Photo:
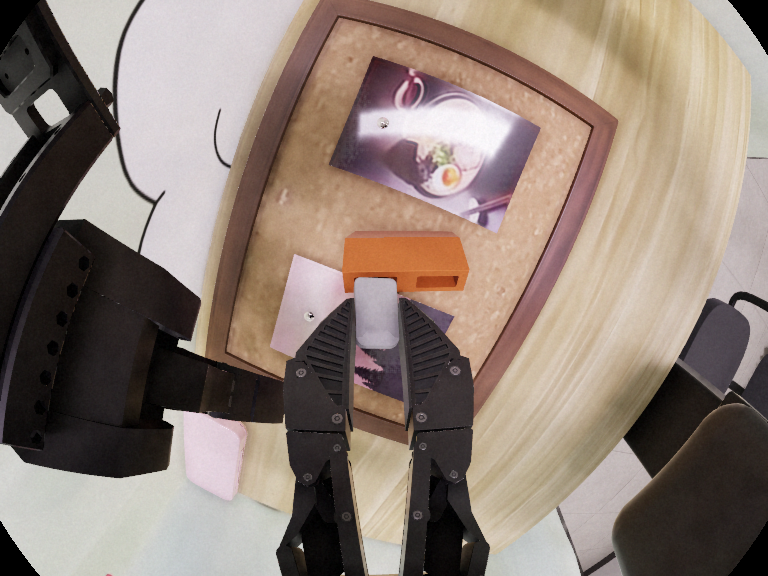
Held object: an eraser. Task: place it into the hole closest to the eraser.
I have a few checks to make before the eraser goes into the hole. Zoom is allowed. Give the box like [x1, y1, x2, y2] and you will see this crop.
[270, 240, 420, 390]
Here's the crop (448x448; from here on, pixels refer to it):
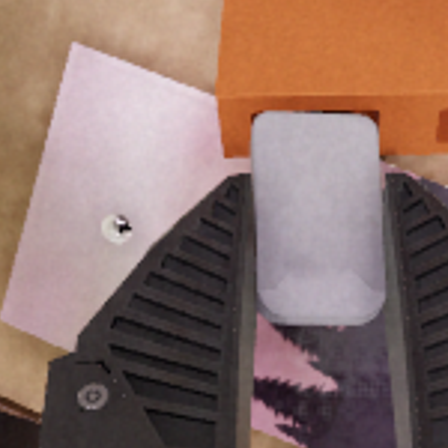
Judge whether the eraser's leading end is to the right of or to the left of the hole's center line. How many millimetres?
left, 0.6 mm
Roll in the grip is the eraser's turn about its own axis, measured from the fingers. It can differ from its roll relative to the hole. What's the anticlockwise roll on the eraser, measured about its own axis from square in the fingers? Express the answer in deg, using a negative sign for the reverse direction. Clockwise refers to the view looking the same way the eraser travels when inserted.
-8
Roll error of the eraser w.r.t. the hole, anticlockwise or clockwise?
clockwise
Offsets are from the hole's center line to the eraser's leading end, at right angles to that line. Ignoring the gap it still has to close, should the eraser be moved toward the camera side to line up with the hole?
No
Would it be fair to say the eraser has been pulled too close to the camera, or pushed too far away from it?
pulled
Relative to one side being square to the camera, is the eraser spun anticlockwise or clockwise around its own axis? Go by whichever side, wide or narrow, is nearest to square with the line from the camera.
clockwise
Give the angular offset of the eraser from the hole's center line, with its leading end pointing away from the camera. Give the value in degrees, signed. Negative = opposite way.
-8
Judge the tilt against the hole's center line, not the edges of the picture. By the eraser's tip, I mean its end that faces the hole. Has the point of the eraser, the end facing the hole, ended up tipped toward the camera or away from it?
Toward the camera
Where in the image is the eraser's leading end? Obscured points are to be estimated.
(312, 123)
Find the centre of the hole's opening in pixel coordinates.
(315, 128)
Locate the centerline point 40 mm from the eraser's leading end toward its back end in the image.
(321, 304)
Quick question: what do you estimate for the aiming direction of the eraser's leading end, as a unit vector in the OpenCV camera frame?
[-0.05, -0.84, 0.54]
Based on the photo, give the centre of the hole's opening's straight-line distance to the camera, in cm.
19.7 cm
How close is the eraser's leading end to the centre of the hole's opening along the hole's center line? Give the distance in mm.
4.1 mm
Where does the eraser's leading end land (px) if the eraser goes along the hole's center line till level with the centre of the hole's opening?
(312, 108)
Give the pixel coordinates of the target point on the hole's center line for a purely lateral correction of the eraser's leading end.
(316, 142)
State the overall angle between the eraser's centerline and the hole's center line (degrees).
8°
